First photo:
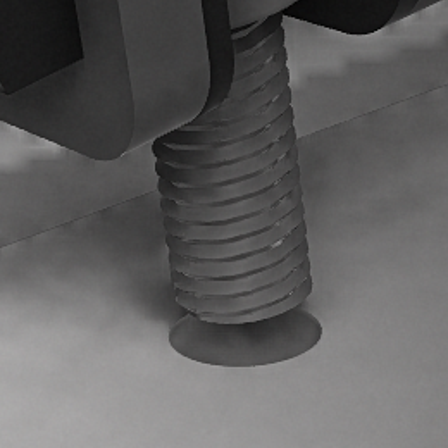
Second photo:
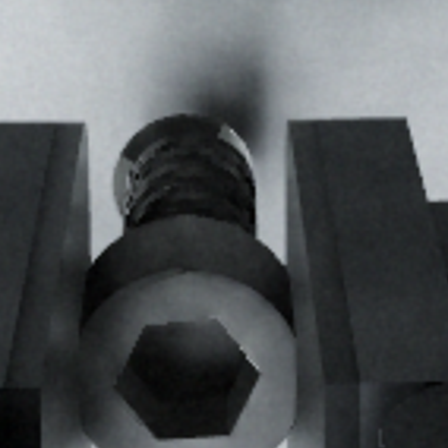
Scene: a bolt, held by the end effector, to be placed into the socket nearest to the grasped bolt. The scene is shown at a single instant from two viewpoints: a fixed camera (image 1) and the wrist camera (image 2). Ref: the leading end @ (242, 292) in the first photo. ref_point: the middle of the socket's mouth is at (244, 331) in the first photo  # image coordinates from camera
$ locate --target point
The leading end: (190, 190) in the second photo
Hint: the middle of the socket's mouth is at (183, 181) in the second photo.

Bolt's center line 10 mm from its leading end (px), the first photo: (224, 150)
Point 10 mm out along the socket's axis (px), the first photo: (244, 186)
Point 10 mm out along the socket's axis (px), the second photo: (201, 243)
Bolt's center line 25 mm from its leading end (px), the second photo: (186, 355)
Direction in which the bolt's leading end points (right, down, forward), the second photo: [-0.01, -0.21, 0.98]
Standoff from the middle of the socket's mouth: 2.5 mm
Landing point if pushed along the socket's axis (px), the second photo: (186, 175)
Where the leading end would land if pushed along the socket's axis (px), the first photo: (242, 328)

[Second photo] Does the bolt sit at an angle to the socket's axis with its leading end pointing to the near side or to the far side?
Far side

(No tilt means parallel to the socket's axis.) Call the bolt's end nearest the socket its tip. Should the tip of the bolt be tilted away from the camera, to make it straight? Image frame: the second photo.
No

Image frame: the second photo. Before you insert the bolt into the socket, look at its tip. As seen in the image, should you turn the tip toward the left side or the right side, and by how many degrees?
The left side, 6 degrees

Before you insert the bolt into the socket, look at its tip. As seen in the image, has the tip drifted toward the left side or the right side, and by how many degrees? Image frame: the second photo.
The right side, 6 degrees

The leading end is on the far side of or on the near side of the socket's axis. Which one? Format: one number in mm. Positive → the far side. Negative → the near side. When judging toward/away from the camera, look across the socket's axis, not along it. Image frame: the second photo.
-0.4

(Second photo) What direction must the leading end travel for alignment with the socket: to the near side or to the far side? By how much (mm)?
Far side, 0.4 mm

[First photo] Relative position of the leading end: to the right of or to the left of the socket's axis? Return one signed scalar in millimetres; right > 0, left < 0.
-0.1
